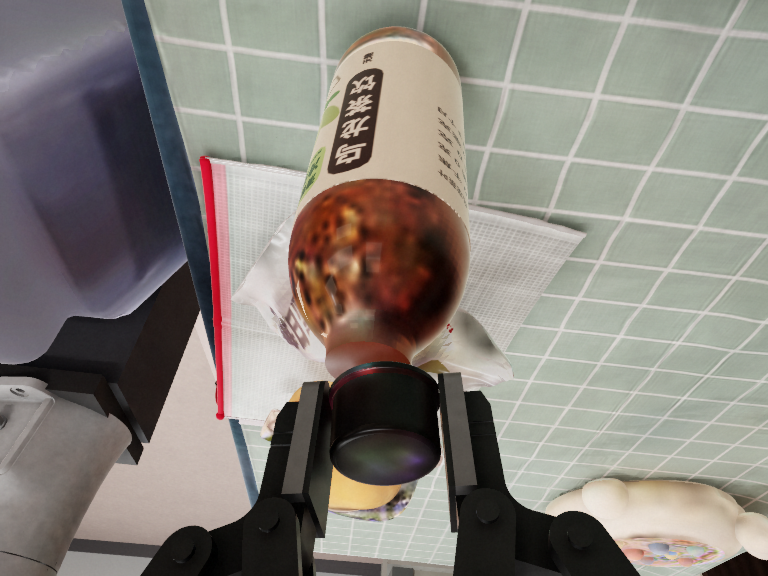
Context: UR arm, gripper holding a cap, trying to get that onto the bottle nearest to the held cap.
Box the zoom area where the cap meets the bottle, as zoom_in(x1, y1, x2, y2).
zoom_in(300, 310, 500, 510)
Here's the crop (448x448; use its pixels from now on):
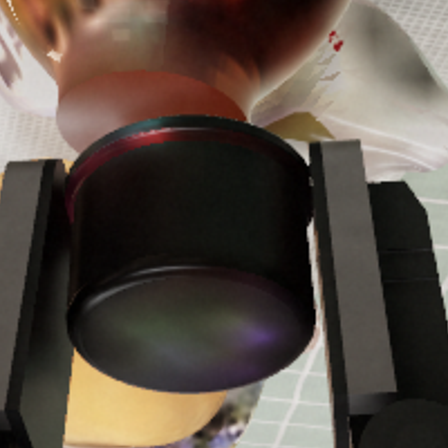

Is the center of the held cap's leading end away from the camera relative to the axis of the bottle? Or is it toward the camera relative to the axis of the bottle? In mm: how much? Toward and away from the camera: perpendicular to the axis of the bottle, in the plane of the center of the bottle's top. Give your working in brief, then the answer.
Leading end at [189, 194], bottle at [152, 127]
Gap along the axis ≈ 7.6 mm
Pushed straight on, it lands at [193, 146]
Its miss has a component of 14.8 px away from the camera
Scale that way ≈ 3.99 px/mm
Offset = 14.8 / 3.99 = 3.7 mm
So: away, 3.7 mm

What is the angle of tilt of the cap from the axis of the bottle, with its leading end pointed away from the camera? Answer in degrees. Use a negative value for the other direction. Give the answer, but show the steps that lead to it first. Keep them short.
If it were straight, the cap would be seen about 60° from end-on
It's seen about 54° from end-on
Its back end leans 60 - 54 = 6° toward the camera, so its leading end points away from the camera
So: +6

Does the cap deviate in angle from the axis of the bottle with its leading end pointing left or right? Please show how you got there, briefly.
Leading end at [189, 194]
20 mm back along its center line: [191, 330]
If it were straight, that would be at [178, 339]
The difference has a component of 11.7 px right
At about 8.23 px/mm, that's 11.7 / 8.23 = 1.4 mm
Its back end leans asin(1.4 / 20) = 4° that way, so its leading end points left
So: left
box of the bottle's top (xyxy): [55, 69, 250, 178]
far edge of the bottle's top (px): [148, 178]
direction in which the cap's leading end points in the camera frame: [-0.01, -0.67, 0.74]
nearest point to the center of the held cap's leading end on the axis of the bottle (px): [147, 176]
